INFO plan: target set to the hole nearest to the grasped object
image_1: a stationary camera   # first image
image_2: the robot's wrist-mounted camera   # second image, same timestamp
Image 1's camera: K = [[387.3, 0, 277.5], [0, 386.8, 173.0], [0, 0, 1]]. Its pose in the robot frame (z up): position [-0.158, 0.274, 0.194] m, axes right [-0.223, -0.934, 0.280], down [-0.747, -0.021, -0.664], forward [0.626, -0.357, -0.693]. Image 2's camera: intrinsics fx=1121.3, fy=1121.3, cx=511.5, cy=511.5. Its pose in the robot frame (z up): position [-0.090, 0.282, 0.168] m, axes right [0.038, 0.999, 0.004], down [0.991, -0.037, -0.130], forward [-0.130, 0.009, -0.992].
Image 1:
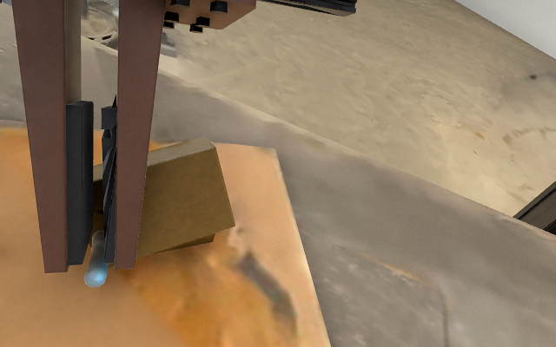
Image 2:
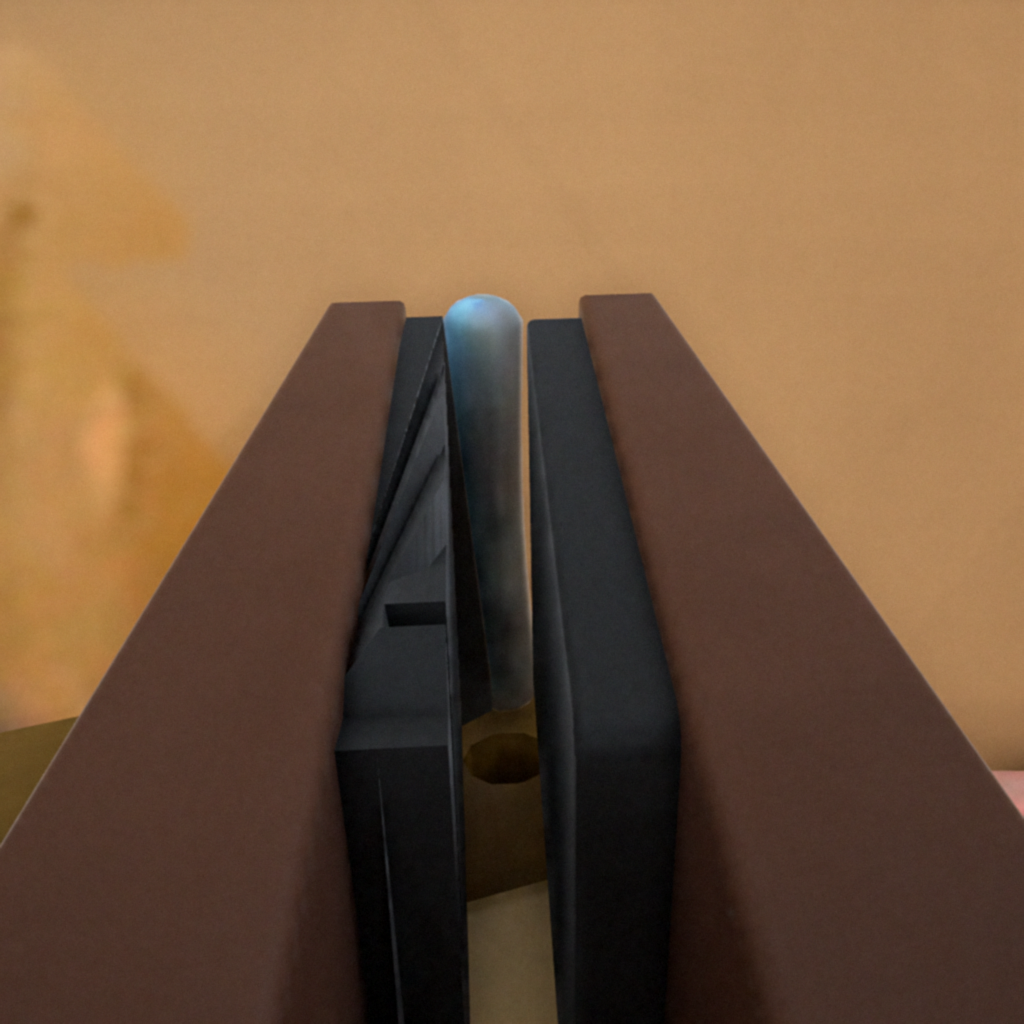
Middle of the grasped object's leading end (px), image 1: [101, 236]
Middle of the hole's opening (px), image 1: [101, 218]
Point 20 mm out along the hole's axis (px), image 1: [96, 247]
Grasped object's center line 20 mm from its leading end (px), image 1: [97, 262]
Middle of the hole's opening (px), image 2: [507, 757]
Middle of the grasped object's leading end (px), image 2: [507, 700]
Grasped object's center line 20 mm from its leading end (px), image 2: [491, 453]
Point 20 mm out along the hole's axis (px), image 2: [497, 491]
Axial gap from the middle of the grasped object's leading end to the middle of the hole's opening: 1.1 mm
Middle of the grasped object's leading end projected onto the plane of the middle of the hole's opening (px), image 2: [507, 713]
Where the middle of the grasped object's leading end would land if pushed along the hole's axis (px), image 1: [101, 234]
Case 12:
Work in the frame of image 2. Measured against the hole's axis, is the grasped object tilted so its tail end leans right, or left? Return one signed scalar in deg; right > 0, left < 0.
-1.2
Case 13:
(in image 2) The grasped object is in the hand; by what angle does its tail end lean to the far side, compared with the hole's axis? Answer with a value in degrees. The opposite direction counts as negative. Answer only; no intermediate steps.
-4.4
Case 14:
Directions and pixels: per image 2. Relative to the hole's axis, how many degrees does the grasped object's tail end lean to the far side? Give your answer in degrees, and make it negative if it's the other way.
-4.4
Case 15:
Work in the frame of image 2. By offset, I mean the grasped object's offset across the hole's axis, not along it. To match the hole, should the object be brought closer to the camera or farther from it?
Closer
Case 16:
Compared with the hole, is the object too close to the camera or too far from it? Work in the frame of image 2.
Too far
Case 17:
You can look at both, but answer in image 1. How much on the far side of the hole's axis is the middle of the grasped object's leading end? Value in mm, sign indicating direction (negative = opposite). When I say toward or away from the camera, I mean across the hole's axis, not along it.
5.1
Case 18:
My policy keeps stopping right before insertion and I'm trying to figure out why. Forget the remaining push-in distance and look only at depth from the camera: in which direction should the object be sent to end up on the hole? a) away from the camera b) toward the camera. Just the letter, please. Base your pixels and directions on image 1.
b
